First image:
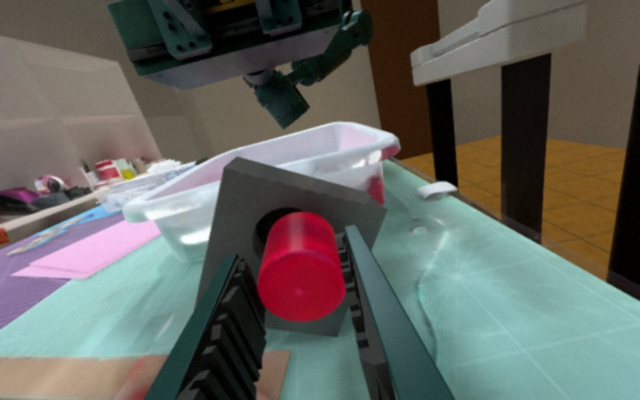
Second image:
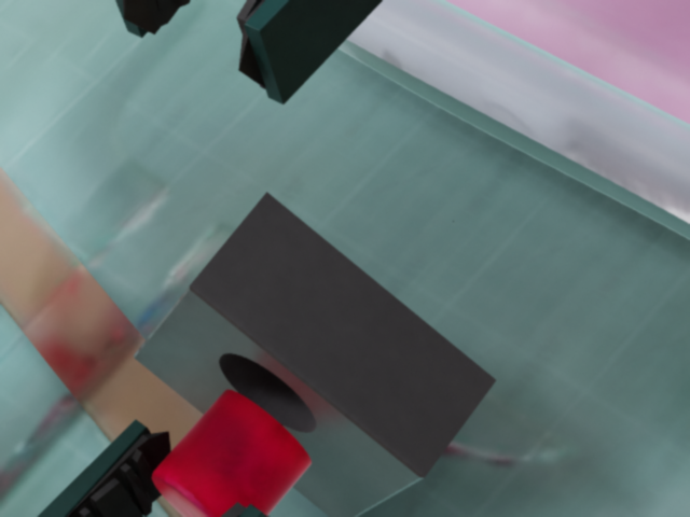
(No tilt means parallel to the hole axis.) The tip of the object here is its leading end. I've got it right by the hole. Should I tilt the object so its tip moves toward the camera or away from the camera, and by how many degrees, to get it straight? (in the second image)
Tip away from the camera, 6.3°
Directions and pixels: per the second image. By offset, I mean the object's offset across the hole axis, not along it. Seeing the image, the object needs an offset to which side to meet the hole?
The left
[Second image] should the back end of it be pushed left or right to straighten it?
right
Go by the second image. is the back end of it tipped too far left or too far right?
left
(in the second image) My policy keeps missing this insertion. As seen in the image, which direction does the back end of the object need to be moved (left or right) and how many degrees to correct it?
Right, 3.2 degrees
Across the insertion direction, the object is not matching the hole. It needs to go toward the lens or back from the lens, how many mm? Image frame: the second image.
Back from the lens, 4 mm.
